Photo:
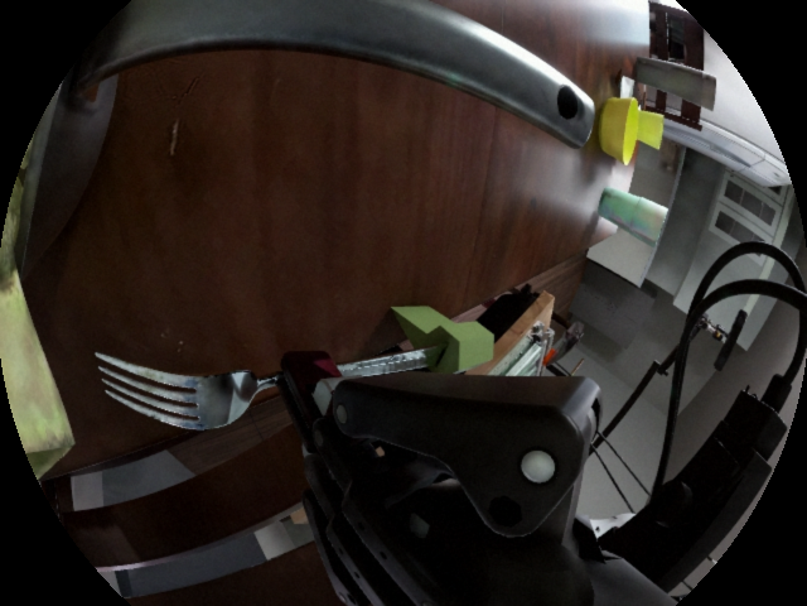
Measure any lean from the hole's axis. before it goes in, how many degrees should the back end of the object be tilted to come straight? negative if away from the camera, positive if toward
-5°
